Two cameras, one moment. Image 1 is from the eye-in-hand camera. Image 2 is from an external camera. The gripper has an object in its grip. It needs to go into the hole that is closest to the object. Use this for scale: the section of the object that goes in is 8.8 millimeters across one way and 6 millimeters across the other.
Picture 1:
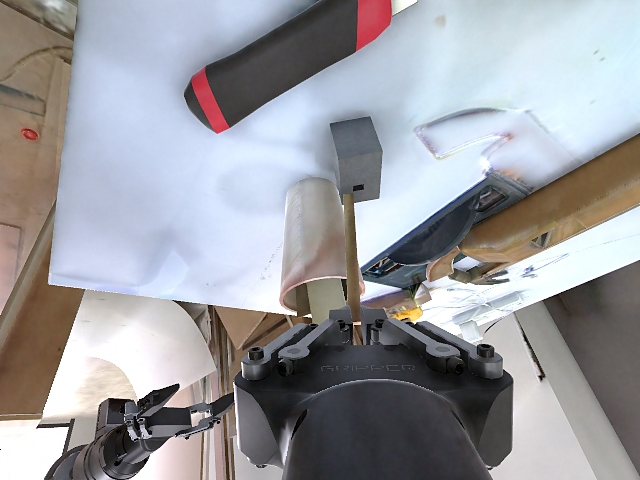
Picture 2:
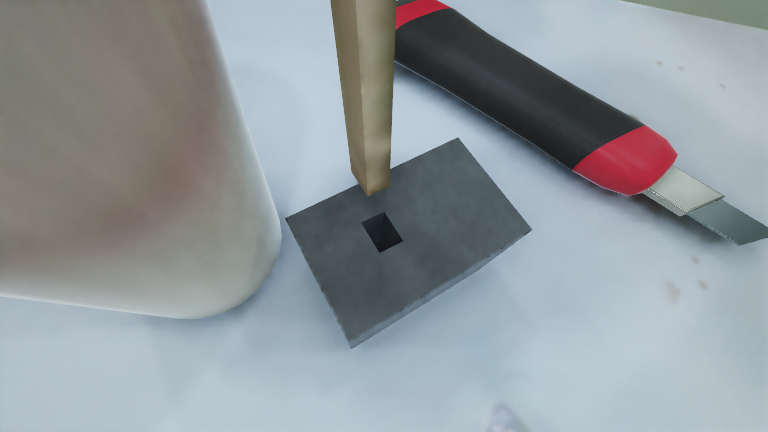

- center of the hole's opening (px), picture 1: (358, 187)
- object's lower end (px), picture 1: (348, 195)
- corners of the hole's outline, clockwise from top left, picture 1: (352, 186), (364, 184), (364, 189), (353, 191)
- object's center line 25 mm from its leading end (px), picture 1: (349, 219)
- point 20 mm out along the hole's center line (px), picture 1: (363, 205)
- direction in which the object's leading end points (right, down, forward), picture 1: [0.00, -0.84, 0.55]
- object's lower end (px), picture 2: (370, 179)
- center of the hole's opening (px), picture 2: (382, 231)
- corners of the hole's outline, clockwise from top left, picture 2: (361, 222), (383, 211), (403, 241), (379, 253)
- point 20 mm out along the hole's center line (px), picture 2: (389, 196)
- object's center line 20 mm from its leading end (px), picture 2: (367, 117)
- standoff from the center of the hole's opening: 8.9 mm
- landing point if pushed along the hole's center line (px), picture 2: (368, 196)
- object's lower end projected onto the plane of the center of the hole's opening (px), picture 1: (346, 188)

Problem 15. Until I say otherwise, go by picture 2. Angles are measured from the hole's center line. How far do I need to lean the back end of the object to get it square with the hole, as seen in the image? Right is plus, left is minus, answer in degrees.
5°

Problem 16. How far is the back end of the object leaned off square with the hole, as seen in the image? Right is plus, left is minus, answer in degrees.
-5°

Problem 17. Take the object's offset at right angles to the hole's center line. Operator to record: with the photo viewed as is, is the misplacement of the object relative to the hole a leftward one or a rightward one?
Leftward

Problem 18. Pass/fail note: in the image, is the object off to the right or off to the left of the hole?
Off to the left

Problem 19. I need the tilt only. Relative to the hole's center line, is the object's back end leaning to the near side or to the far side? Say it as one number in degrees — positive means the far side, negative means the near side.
7

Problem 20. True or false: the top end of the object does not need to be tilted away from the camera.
True

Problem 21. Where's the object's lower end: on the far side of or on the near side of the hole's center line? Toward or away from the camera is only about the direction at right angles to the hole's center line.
far side

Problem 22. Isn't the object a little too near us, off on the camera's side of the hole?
No

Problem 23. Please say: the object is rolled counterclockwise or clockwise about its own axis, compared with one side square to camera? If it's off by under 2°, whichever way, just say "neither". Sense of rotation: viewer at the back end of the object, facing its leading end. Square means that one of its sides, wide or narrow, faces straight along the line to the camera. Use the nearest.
counterclockwise

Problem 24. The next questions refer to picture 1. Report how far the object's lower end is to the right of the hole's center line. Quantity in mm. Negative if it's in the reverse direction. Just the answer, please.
-10.2

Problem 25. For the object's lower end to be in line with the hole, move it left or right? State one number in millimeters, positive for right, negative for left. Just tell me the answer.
10.2

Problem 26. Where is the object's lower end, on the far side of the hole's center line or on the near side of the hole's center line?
near side
